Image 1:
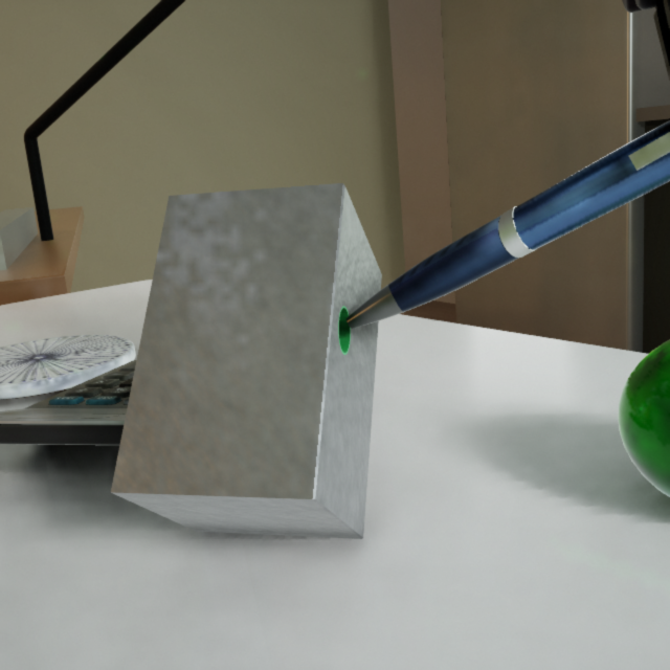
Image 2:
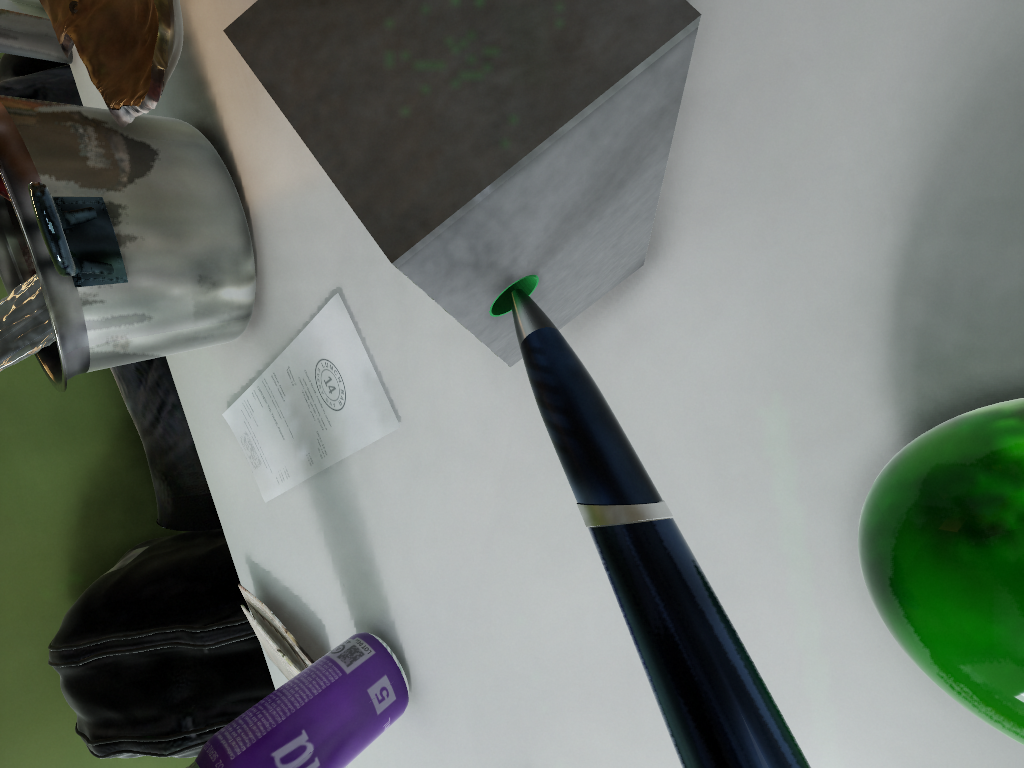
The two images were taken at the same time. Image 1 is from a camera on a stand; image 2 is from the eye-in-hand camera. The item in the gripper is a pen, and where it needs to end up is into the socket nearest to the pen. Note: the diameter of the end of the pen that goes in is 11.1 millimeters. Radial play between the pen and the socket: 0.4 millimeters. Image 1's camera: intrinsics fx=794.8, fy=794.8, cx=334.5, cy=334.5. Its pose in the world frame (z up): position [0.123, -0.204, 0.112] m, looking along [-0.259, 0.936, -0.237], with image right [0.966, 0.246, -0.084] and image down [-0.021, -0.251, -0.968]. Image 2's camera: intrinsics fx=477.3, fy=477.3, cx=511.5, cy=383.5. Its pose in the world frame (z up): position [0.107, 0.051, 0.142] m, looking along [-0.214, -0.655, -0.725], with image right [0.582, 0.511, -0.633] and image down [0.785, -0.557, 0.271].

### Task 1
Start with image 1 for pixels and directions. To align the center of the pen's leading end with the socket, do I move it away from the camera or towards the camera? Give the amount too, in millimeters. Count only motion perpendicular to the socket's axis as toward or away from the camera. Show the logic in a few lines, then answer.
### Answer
Image 1: leading end at (349, 323), socket at (344, 330)
Image 2: leading end at (517, 294), socket at (514, 296)
Let g be the gap along the axis, d the offset away from image 1's camera, and s the offset downward in image 1
s ≈ -1.8 mm
In image 1 it looks 1.3 mm out along the axis: 0.97 g + 0.25 d = 1.3
In image 2 it looks 0.7 mm across the axis (right is positive): 0.93 d + 0.37 s = 0.7
Solving: g = 1.0 mm, d = 1.5 mm
So: Towards, 1.5 mm
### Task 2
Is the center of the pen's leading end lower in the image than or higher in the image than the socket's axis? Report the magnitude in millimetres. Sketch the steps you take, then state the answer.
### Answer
Leading end at (349, 323), socket at (344, 330)
Gap along the axis ≈ 0.9 mm
Pushed straight in, it lands at (345, 323)
Its miss has a component of 6.8 px up in the image
Scale that way ≈ 3.75 px/mm
Offset = 6.8 / 3.75 = 1.8 mm
So: Higher, 1.8 mm
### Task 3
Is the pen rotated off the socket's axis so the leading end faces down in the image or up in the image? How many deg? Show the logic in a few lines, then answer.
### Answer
Leading end at (349, 323)
50 mm back along its center line: (519, 231)
If it were straight, that would be at (542, 318)
The difference has a component of 87.9 px up in the image
At about 3.97 px/mm, that's 87.9 / 3.97 = 22.1 mm
Its rear end leans asin(22.1 / 50) = 26° that way, so its leading end points down in the image
So: Down, 26 degrees
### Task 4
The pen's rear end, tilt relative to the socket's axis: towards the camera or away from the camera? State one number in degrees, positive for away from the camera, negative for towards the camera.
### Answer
+1
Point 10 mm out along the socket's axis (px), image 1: (381, 329)
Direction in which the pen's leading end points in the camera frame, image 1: [-0.86, 0.46, 0.23]
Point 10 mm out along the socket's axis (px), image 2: (542, 331)
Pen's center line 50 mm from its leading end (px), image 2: (622, 511)
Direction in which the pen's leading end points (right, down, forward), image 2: [-0.31, -0.76, 0.58]
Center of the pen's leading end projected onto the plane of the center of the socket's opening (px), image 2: (514, 291)
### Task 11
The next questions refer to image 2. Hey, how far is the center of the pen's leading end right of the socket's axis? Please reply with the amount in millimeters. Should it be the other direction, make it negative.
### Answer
+0.7
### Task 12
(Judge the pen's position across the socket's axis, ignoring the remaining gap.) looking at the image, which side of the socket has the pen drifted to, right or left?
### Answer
right
